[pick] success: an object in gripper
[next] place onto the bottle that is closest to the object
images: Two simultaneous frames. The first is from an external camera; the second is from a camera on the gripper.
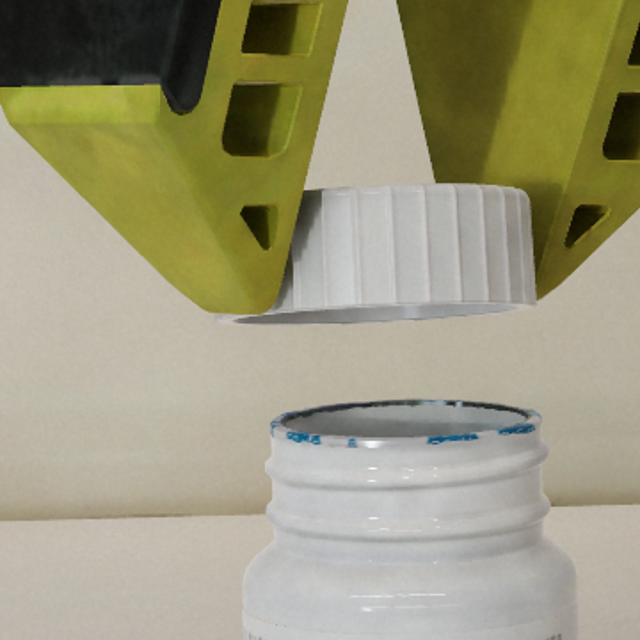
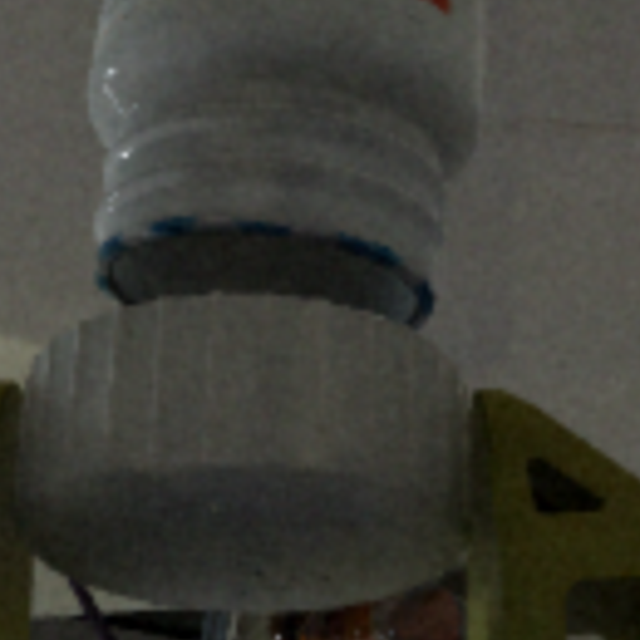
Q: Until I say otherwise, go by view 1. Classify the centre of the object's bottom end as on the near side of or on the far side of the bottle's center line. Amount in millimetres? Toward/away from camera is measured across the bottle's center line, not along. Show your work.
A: View 1: leading end at (375, 314), bottle at (405, 417)
View 2: leading end at (246, 402), bottle at (262, 299)
Let g be the gap along the axis, d the offset away from view 1's camera, and s the offset to the right in view 1
s ≈ -3.6 mm
In view 1 it looks 13.5 mm out along the axis: 0.99 g + 0.15 d = 13.5
In view 2 it looks -0.4 mm across the axis (right is positive): 0.56 d + 0.83 s = -0.4
Solving: g = 12.9 mm, d = 4.6 mm
=> 4.6 mm to the far side

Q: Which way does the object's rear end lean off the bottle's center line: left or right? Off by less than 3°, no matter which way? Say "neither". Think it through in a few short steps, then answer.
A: Leading end at (375, 314)
10 mm back along its center line: (371, 238)
If it were straight, that would be at (373, 238)
The difference has a component of 1.9 px left
At about 7.66 px/mm, that's 1.9 / 7.66 = 0.2 mm
Its rear end leans asin(0.2 / 10) = 1° that way, so its leading end points right
=> neither

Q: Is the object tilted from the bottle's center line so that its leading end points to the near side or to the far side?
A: near side

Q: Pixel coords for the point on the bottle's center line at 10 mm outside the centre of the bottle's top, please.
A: (404, 341)

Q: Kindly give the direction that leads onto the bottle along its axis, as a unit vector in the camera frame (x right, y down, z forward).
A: [0.03, 0.99, 0.11]

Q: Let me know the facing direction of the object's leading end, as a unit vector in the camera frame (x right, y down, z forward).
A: [0.05, 1.00, -0.06]

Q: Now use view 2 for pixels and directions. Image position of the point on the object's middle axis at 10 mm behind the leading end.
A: (242, 498)

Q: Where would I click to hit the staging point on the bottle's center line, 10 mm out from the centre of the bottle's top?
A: (251, 391)

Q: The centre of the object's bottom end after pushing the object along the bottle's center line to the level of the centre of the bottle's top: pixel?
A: (261, 277)

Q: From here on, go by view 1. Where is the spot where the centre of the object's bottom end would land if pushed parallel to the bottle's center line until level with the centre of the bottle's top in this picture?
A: (377, 413)

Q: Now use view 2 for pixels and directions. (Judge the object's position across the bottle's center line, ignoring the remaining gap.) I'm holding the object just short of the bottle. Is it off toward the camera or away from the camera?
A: It's off toward the camera.

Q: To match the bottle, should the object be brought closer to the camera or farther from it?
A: Farther
